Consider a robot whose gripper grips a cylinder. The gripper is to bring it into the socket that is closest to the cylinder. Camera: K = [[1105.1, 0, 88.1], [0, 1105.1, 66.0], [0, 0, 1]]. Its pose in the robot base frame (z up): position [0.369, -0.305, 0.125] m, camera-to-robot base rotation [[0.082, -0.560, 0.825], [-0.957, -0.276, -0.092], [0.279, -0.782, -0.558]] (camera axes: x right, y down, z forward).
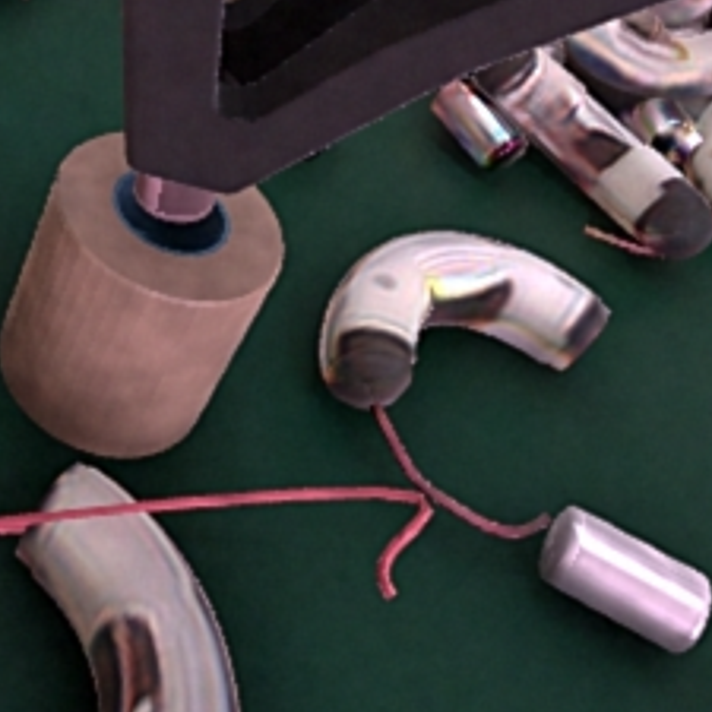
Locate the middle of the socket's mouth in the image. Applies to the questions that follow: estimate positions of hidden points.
[171, 210]

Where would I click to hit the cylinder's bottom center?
[174, 194]

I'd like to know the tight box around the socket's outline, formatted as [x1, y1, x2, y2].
[118, 171, 224, 252]

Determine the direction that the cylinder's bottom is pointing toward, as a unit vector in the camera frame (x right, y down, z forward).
[-0.10, 0.77, 0.63]

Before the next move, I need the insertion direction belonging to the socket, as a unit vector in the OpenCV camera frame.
[-0.28, 0.78, 0.56]

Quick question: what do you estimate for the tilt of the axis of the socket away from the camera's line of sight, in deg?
51

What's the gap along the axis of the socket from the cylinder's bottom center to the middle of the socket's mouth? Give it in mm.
3 mm

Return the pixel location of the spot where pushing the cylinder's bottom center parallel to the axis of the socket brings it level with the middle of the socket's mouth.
[167, 209]

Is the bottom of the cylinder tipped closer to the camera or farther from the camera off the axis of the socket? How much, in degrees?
7 degrees farther

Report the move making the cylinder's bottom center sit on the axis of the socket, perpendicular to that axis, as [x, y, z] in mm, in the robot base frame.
[0.1, -0.6, 0.0]

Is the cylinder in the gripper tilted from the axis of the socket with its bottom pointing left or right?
Right

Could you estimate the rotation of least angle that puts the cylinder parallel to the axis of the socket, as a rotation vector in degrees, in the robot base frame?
[10, 5, 0]

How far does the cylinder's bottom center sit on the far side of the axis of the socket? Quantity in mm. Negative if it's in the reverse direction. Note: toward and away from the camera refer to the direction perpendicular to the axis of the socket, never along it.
0

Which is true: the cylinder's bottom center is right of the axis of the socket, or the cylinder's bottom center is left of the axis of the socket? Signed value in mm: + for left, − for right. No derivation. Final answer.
1

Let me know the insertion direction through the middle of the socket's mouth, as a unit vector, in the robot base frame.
[0.00, 0.00, -1.00]
